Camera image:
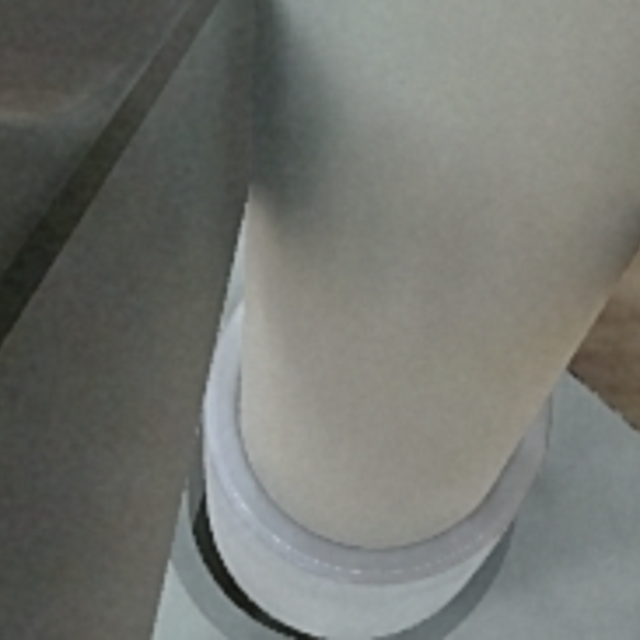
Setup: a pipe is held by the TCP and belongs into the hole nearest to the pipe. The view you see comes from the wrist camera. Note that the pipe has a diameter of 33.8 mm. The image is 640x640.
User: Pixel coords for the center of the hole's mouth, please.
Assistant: (341, 480)
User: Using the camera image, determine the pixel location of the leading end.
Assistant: (354, 484)
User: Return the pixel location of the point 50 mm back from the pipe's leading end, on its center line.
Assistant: (385, 382)
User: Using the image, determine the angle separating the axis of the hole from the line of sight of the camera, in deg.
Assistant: 12.9°
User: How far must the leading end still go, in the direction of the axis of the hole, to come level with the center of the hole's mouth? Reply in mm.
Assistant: Hard to tell when looking along the axis: probably 0 to 6 mm. A look from the side would help.
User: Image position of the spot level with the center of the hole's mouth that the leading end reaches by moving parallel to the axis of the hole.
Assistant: (353, 488)
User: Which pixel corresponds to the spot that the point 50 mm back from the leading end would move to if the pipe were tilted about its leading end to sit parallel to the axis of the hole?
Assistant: (387, 361)
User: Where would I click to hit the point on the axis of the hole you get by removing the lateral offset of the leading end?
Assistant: (342, 476)
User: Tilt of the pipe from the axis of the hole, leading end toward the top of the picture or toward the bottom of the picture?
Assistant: up
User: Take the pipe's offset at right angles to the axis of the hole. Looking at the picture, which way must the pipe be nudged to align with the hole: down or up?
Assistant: Up
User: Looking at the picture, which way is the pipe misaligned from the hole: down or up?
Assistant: Down
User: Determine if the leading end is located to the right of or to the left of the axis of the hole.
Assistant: right
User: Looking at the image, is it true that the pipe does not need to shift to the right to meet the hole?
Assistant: Yes
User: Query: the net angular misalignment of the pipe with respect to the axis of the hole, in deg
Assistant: 2.2°
